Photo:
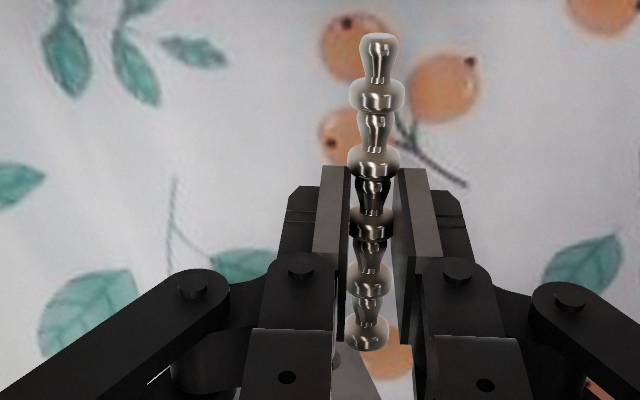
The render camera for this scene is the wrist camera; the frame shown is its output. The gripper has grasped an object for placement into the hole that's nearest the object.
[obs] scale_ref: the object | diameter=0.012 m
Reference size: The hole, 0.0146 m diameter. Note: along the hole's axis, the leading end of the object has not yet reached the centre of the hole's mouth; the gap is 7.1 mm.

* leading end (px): (365, 340)
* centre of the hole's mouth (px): (314, 359)
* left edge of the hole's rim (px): (286, 359)
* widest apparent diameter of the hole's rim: 55 px
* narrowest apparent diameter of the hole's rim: 29 px
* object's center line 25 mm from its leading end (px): (369, 256)
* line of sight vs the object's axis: 53°
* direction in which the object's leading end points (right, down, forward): [-0.01, 0.90, 0.44]
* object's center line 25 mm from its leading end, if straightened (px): (366, 250)
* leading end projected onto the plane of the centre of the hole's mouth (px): (364, 364)
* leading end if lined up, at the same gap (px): (314, 335)

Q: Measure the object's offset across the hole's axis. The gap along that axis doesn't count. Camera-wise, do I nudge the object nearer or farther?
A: farther

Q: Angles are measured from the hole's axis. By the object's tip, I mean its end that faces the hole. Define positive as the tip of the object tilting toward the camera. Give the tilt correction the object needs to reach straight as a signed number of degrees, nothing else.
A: 7

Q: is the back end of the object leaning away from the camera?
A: no
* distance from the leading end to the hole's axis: 13.4 mm
